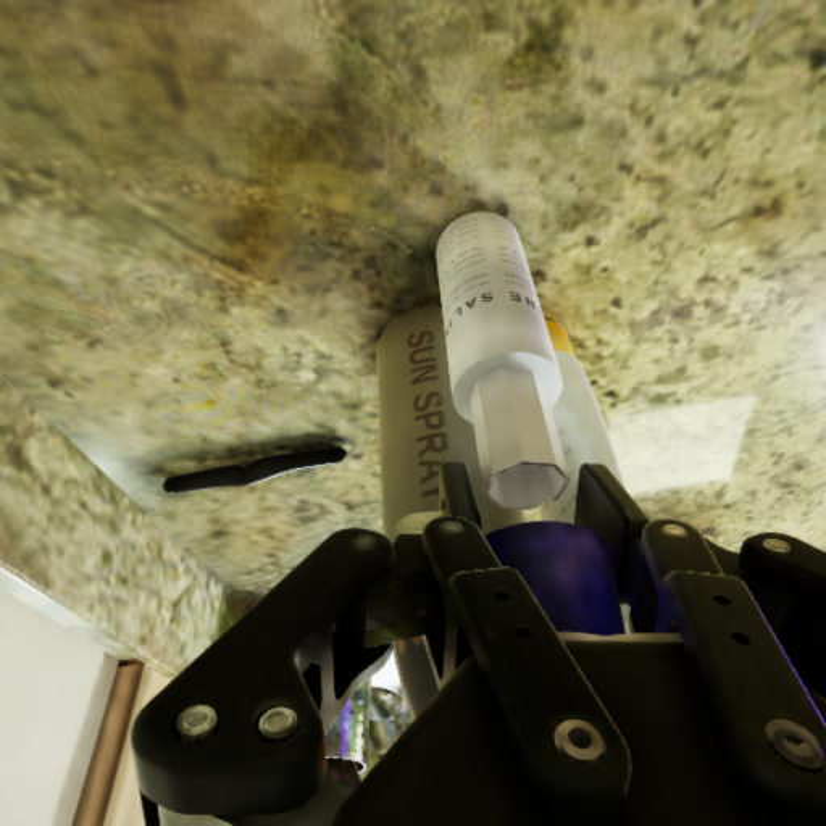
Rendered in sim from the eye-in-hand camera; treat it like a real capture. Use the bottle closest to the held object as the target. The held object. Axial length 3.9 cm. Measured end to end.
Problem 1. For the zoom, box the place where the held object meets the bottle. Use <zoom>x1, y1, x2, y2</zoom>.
<zoom>480, 410, 760, 690</zoom>
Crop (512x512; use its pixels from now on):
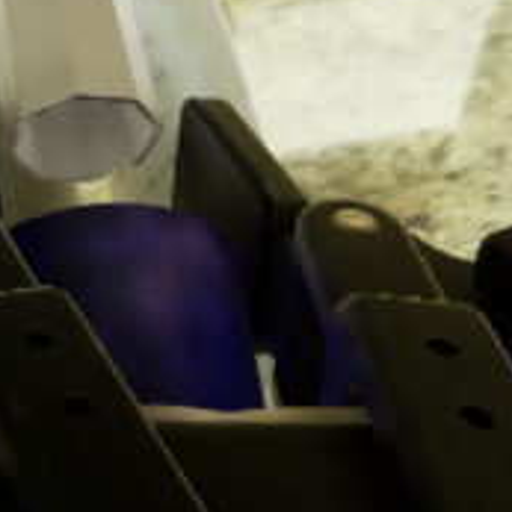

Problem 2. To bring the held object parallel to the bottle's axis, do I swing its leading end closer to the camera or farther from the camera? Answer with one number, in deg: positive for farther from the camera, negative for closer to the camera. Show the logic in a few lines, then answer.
If it were straight, the held object would be seen about 63° from end-on
It's seen about 63° from end-on
Its tail end leans 63 - 63 = 0°
Answer: 0

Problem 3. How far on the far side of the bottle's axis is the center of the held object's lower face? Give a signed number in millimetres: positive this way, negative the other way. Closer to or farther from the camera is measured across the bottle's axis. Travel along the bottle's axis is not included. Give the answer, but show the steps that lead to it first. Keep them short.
Leading end at (101, 266), bottle at (83, 141)
Gap along the axis ≈ 20.6 mm
Pushed straight on, it lands at (76, 144)
Its miss has a component of 1.7 px farther from the camera
Scale that way ≈ 3.7 px/mm
Offset = 1.7 / 3.7 = 0.5 mm
Answer: +0.5

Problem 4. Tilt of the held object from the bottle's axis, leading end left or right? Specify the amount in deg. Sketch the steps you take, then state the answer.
Leading end at (101, 266)
10 mm back along its center line: (111, 335)
If it were straight, that would be at (115, 334)
The difference has a component of 4.4 px left
At about 7.68 px/mm, that's 4.4 / 7.68 = 0.6 mm
Its tail end leans asin(0.6 / 10) = 3° that way, so its leading end points right
Answer: 3° right
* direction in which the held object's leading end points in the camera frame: [0.01, -0.75, 0.66]
